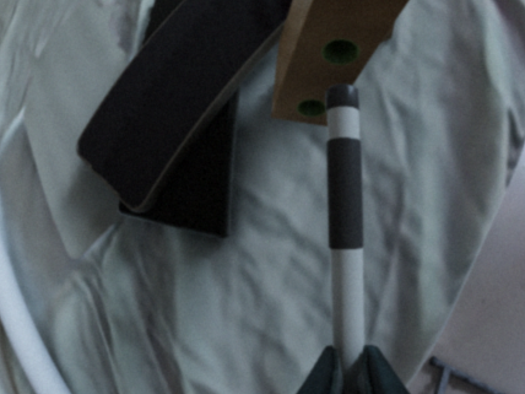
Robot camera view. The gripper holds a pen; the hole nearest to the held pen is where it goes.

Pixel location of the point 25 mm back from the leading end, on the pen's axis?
(344, 170)

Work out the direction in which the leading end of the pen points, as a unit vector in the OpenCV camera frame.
[-0.02, -1.00, -0.01]

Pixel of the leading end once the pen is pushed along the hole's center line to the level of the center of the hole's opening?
(340, 53)

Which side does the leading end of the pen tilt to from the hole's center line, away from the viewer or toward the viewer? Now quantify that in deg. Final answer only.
toward, 16 deg

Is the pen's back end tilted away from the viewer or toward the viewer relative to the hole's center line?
away

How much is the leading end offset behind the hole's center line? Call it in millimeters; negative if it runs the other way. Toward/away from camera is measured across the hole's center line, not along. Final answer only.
0.6
